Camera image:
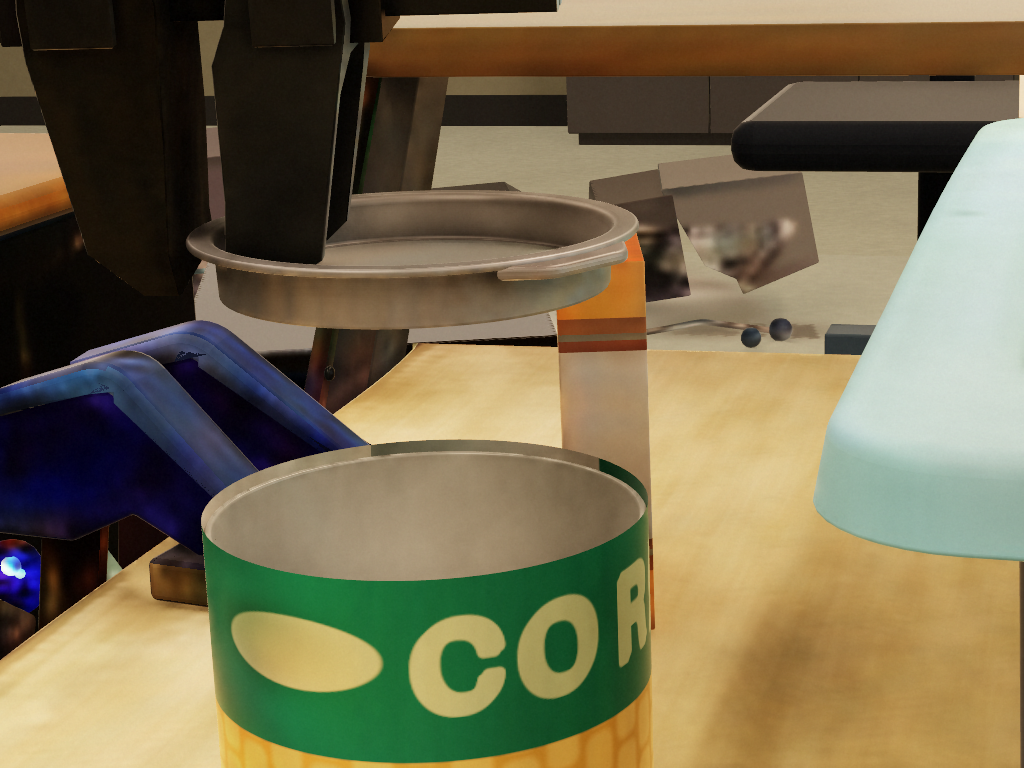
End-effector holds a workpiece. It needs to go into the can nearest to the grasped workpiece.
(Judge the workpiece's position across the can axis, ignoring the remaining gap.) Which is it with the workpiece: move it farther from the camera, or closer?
Move it closer to the camera, 4.9 mm.
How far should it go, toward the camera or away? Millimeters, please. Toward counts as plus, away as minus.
+4.9 mm
